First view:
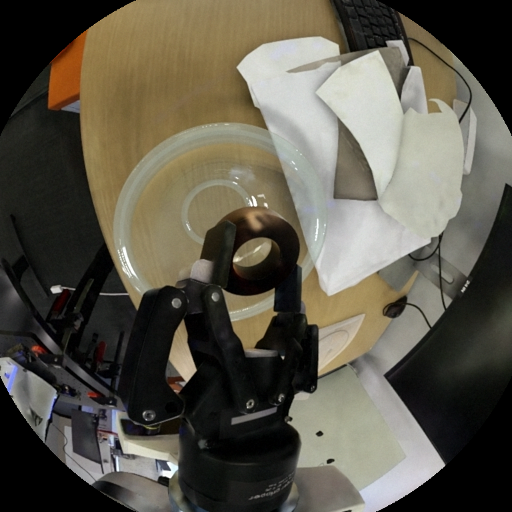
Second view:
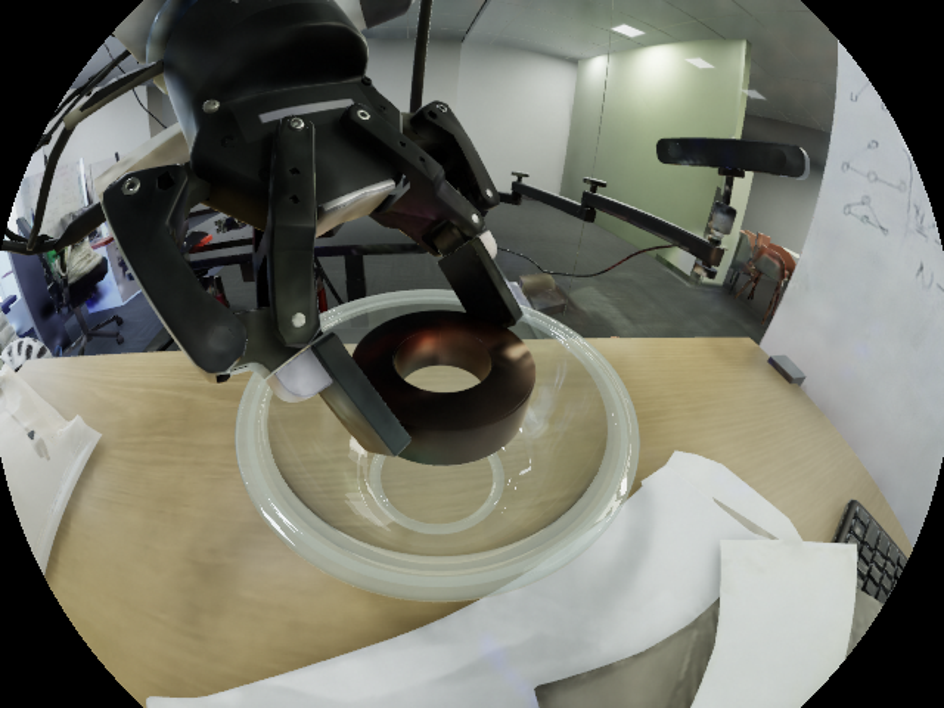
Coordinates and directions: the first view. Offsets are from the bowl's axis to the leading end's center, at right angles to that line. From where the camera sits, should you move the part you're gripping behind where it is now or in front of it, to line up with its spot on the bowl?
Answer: In front
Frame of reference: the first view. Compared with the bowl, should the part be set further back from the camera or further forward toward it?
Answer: Further forward
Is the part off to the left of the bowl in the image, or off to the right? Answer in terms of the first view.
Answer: It's off to the right.
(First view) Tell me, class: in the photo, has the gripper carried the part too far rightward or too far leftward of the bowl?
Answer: It has carried it too far rightward.
